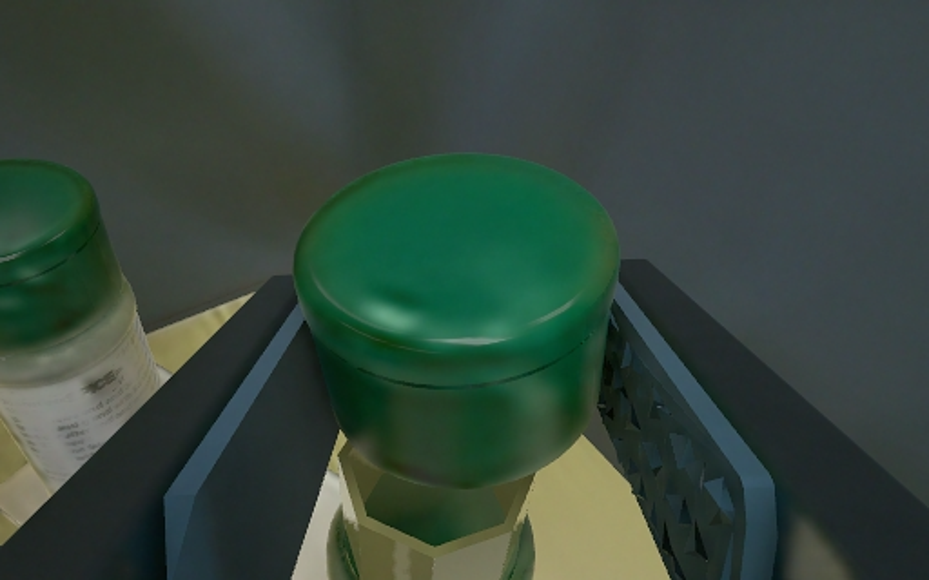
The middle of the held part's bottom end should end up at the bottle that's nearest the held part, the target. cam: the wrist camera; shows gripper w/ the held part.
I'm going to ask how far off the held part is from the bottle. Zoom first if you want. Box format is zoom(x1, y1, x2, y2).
zoom(150, 120, 610, 580)
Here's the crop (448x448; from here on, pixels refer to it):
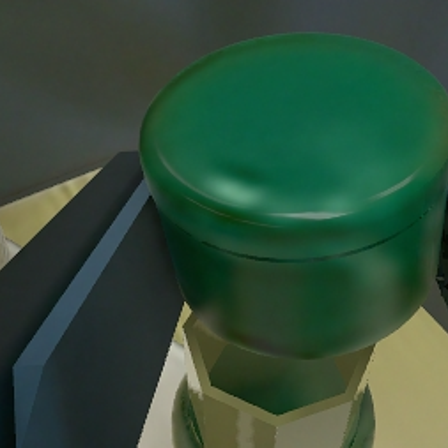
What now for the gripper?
Tilt the held part's back end 7° to the right, pivoting on its lower end. Move the held part 2.4 mm to the left and 2.2 mm nearer to the camera. Then slide it straight on.
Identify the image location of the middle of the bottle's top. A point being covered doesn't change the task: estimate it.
(281, 331)
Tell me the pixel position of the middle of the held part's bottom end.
(306, 247)
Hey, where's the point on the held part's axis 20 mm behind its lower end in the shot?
(298, 130)
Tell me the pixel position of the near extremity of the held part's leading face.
(296, 362)
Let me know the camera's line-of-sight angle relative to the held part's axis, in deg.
41°
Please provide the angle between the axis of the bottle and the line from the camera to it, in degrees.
33°
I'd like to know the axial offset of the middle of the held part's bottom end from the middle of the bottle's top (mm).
17.1 mm
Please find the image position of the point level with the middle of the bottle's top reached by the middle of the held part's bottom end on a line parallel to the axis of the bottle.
(298, 320)
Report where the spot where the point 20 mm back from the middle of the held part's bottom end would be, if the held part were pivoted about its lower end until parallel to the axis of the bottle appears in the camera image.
(319, 134)
